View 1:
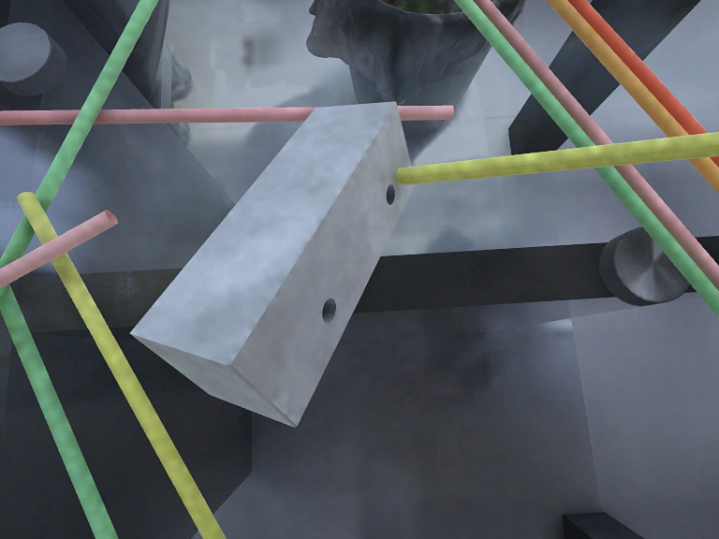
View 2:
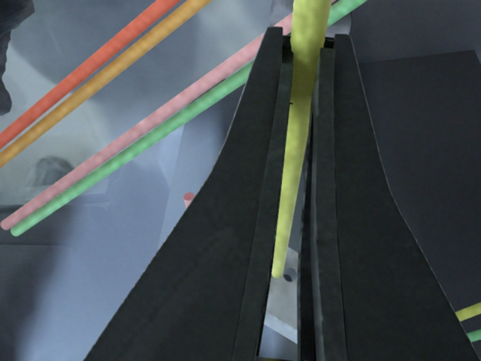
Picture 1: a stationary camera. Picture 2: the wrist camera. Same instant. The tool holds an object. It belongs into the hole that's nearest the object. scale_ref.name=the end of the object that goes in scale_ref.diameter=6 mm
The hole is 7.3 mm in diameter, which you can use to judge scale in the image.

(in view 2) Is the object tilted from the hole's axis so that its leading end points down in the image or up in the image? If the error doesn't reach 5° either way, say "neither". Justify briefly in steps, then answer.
Leading end at (277, 272)
50 mm back along its center line: (280, 249)
If it were straight, that would be at (293, 248)
The difference has a component of 1.3 px down in the image
At about 2.29 px/mm, that's 1.3 / 2.29 = 0.6 mm
Its tail end leans asin(0.6 / 50) = 1° that way, so its leading end points up in the image
Answer: neither

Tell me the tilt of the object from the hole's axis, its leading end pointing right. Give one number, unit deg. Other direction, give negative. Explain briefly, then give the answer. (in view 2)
Leading end at (277, 272)
50 mm back along its center line: (280, 249)
If it were straight, that would be at (293, 248)
The difference has a component of 13.3 px left
At about 2.32 px/mm, that's 13.3 / 2.32 = 5.7 mm
Its tail end leans asin(5.7 / 50) = 7° that way, so its leading end points right
Answer: 7

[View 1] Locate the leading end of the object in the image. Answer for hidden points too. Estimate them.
(400, 176)

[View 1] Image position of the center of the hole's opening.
(390, 194)

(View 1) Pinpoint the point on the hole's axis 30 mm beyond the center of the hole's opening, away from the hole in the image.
(477, 198)

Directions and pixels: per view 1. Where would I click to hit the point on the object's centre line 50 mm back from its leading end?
(558, 160)

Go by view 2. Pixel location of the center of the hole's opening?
(290, 274)

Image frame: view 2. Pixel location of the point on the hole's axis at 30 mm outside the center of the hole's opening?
(300, 261)

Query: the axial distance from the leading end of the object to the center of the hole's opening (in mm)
1.9 mm

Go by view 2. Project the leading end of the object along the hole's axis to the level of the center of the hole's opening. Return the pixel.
(276, 273)

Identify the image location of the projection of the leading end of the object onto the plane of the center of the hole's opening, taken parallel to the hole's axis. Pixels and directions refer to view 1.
(395, 176)

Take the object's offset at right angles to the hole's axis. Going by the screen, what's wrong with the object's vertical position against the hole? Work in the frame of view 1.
It's high

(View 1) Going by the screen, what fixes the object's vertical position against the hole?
Bring it lower
